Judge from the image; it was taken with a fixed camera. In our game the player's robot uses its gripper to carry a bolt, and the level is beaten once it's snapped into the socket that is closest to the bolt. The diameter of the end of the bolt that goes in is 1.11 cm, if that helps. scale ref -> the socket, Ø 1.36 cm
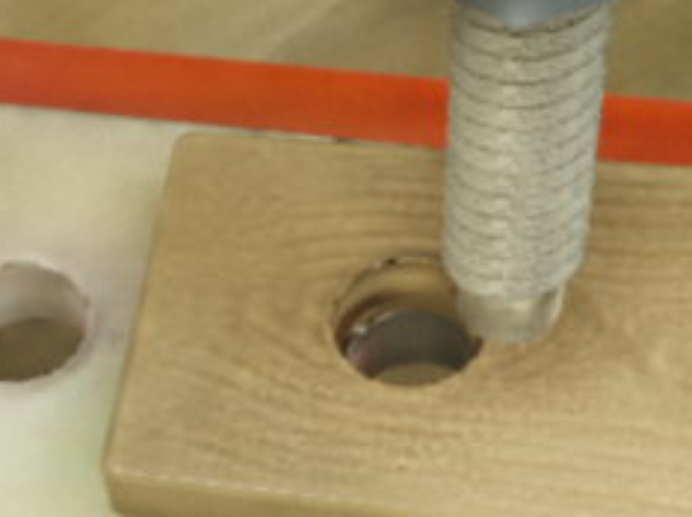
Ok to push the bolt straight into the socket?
Not yet. Tilt the bolt's back end 8° toward the viewer, pivoting on its lower end. Move the bolt 8 mm to the left and 4 mm away from the viewer. Then push it straight in.
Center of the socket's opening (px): [408, 321]
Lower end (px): [508, 310]
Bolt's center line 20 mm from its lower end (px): [519, 147]
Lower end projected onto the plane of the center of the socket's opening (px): [503, 359]
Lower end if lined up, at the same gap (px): [410, 271]
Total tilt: 8°
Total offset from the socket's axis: 9 mm
